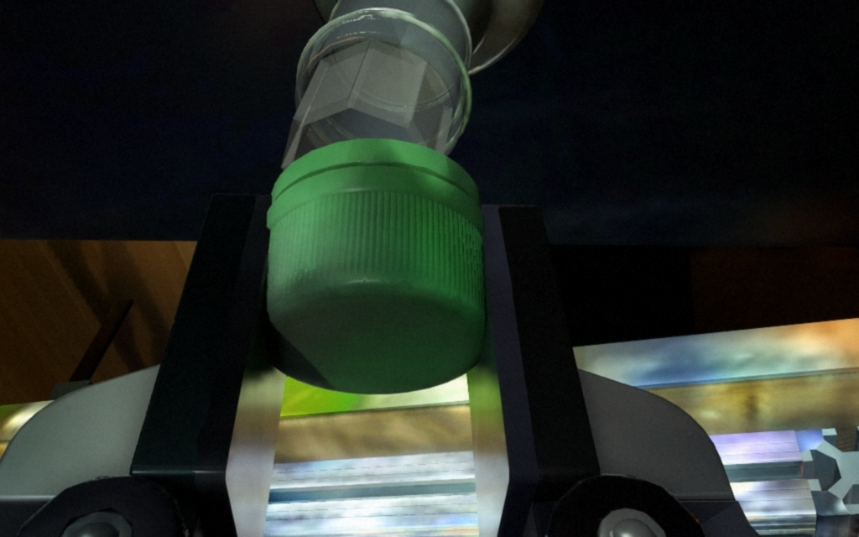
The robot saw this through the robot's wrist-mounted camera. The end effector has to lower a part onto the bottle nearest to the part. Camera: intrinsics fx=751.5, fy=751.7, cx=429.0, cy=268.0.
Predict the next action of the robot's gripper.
Tilt the part's back end 12° left and 10° towards the camera, pivoting on its leading end. Shift the part 3.5 mm left. Then slide it straight on.
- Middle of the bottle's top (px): (359, 169)
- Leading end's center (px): (377, 210)
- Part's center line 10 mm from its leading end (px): (375, 280)
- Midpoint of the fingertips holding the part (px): (377, 259)
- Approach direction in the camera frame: [0.12, -0.68, 0.72]
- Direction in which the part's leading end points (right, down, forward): [-0.03, -0.83, 0.55]
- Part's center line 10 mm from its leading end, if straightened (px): (361, 267)
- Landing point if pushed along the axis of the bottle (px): (388, 169)
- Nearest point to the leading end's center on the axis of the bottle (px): (346, 209)
